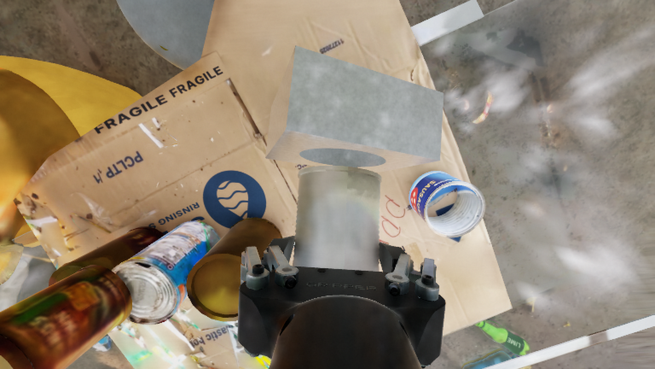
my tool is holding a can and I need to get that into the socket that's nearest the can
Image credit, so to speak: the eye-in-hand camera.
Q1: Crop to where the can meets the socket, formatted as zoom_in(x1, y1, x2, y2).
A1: zoom_in(200, 120, 400, 320)
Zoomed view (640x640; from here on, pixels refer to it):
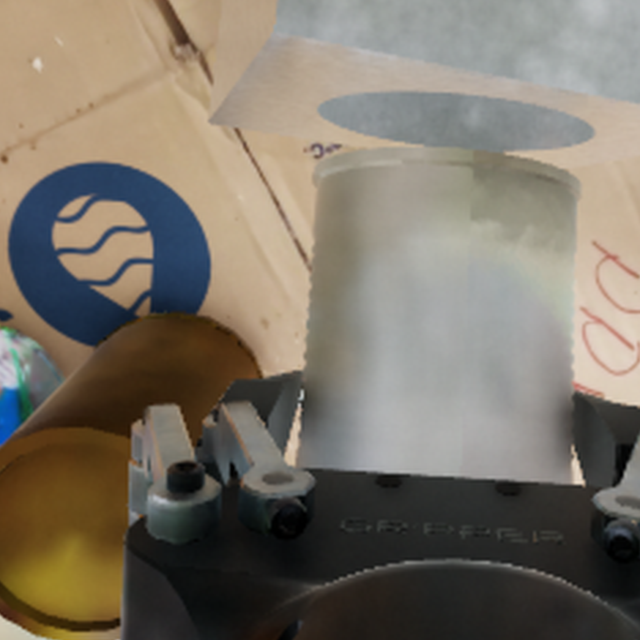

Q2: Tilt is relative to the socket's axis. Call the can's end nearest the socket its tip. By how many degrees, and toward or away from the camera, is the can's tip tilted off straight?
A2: 6 degrees, away from the camera.

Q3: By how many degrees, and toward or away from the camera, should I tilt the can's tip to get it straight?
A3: 6 degrees, toward the camera.

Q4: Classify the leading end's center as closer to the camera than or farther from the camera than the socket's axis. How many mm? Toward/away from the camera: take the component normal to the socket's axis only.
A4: Hard to tell from this view: somewhere between 11 mm closer and 6 mm farther. A closer look or another angle would help.

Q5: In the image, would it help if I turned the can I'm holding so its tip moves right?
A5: Yes

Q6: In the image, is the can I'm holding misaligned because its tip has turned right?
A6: No
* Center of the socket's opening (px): (454,125)
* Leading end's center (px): (446,182)
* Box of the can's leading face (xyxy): [314, 146, 580, 209]
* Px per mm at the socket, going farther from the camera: 0.7
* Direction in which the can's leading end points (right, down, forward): [0.07, -0.98, 0.20]
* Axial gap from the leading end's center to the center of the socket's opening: 16 mm
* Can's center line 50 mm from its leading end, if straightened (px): (429,358)
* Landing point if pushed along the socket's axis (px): (451,127)
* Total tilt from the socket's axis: 6 degrees
